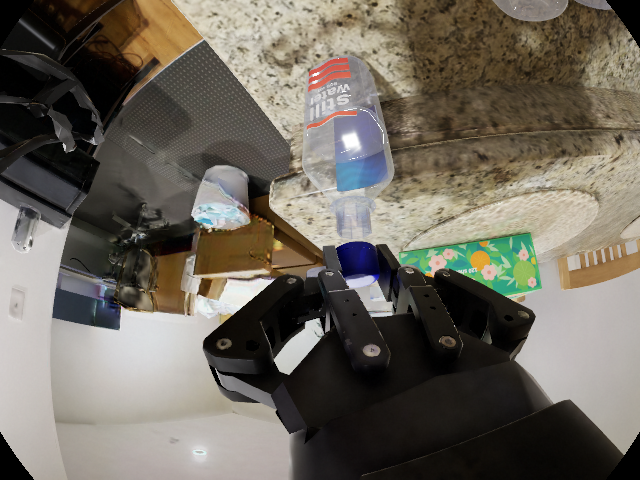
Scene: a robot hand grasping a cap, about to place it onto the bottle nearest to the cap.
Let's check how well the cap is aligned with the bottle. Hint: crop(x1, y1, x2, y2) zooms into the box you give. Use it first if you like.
crop(290, 210, 390, 310)
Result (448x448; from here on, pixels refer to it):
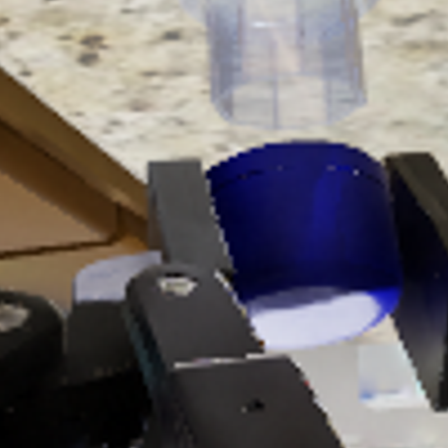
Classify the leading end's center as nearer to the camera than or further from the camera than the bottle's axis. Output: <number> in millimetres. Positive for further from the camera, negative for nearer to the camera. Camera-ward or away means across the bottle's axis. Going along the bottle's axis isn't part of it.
3
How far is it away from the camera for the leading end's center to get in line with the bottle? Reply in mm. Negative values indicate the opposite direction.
-3
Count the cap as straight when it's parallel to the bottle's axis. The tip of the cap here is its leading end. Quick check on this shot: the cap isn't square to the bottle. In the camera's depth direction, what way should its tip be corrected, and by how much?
Toward the camera, 11°
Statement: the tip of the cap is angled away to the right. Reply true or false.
false
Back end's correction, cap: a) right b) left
b
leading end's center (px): [289, 190]
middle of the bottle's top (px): [289, 103]
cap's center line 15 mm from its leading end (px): [299, 282]
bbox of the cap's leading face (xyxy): [192, 138, 387, 234]
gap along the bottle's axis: 13 mm
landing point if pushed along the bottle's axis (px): [285, 110]
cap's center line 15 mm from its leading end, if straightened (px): [294, 289]
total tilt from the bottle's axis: 11 degrees
